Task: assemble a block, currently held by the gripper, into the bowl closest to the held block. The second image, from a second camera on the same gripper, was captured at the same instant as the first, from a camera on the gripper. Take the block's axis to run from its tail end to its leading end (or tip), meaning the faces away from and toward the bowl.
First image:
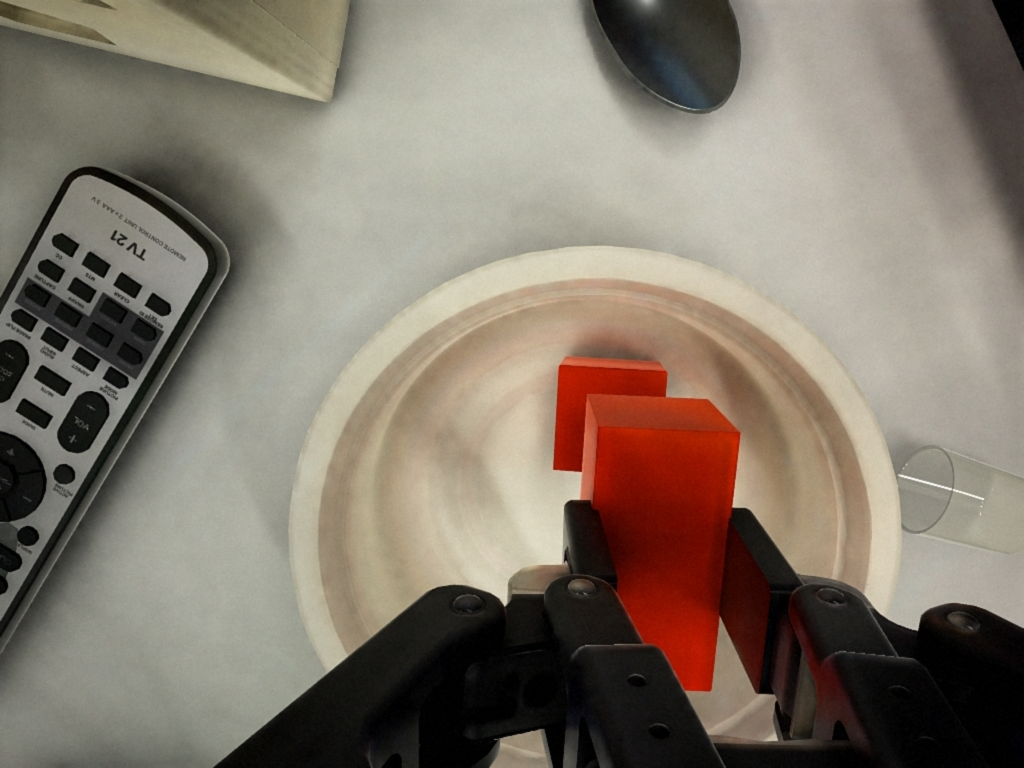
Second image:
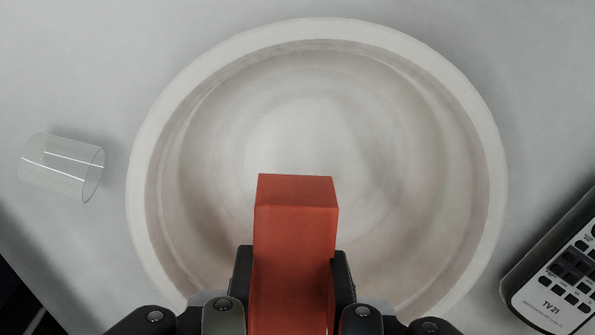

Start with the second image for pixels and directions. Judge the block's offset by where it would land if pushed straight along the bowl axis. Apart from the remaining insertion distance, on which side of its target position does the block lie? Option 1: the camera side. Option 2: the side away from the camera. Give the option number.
2
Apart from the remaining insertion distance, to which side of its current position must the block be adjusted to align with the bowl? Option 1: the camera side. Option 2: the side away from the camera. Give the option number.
1
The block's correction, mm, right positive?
12.7 mm
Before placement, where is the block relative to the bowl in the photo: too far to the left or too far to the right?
It's too far to the left.
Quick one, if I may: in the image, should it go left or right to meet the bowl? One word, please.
right
